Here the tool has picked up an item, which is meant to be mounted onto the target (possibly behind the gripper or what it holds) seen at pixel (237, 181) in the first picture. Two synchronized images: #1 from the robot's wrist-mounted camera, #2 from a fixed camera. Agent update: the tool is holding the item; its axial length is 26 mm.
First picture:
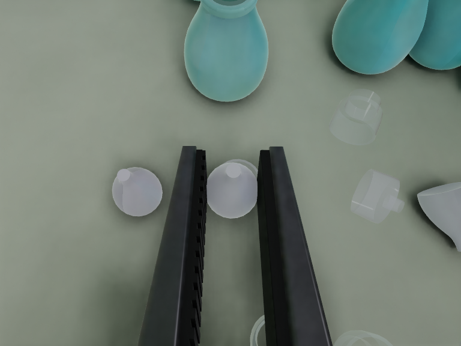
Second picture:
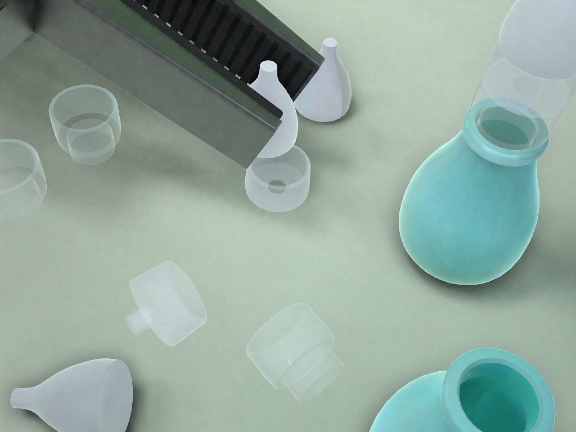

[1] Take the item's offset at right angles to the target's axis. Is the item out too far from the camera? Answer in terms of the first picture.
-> No

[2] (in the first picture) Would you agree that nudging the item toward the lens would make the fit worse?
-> Yes

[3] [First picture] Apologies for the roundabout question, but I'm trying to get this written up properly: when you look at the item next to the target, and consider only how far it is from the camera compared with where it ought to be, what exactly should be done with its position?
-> Move it farther from the camera

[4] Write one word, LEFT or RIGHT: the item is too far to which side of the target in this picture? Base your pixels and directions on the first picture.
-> LEFT

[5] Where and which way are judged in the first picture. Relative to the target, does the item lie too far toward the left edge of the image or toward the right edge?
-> It lies too far toward the left edge.

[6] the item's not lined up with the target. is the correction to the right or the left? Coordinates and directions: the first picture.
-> to the right
